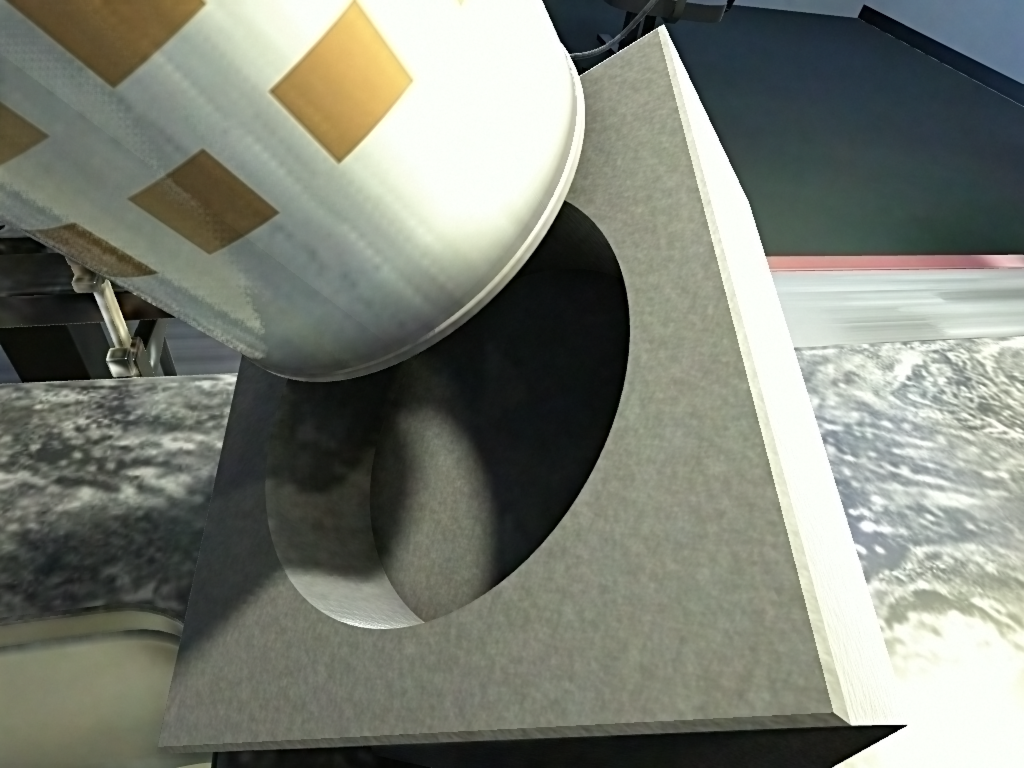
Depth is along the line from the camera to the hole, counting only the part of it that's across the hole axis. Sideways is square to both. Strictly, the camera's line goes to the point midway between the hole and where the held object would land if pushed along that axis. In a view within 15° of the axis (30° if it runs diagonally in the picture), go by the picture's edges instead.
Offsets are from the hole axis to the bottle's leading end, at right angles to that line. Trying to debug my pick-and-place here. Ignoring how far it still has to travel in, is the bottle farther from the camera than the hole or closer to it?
Farther
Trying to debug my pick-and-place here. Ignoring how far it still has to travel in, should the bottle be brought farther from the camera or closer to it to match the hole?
Closer
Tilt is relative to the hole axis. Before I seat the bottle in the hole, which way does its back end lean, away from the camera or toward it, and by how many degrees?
Toward the camera, by 8 degrees.
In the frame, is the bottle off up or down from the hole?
up
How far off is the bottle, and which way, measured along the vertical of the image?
24.0 mm toward the top
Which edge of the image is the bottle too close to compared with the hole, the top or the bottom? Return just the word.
top
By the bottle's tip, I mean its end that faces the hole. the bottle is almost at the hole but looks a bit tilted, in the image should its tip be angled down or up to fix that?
its tip should be angled up.
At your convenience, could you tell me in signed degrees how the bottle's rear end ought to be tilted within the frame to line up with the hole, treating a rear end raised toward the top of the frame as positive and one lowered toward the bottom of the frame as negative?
-4°
